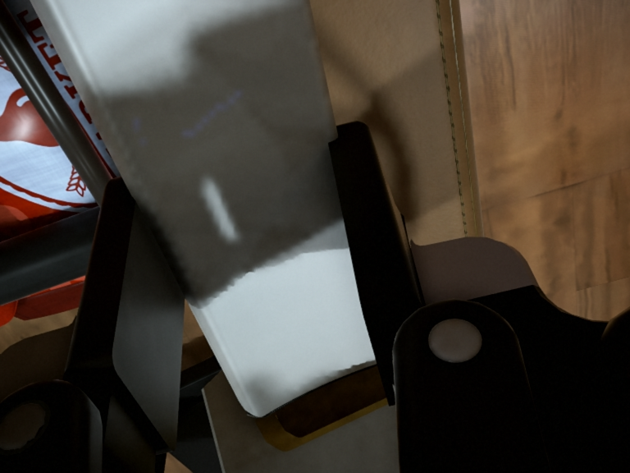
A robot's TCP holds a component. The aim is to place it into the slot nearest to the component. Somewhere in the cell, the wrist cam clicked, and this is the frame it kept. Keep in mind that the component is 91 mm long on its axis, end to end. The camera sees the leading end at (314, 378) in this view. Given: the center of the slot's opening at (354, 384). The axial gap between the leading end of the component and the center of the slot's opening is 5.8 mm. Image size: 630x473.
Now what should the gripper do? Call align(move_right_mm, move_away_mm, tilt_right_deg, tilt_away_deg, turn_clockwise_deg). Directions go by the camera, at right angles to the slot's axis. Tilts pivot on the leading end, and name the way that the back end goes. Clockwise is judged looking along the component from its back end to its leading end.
align(7.6, 0.0, -1, 7, 0)
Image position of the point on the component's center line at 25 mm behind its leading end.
(285, 298)
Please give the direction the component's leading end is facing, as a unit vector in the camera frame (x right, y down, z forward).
[0.20, 0.73, 0.65]
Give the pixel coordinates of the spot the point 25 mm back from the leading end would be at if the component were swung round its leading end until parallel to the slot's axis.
(281, 289)
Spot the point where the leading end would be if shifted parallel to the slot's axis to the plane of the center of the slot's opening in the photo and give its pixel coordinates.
(320, 396)
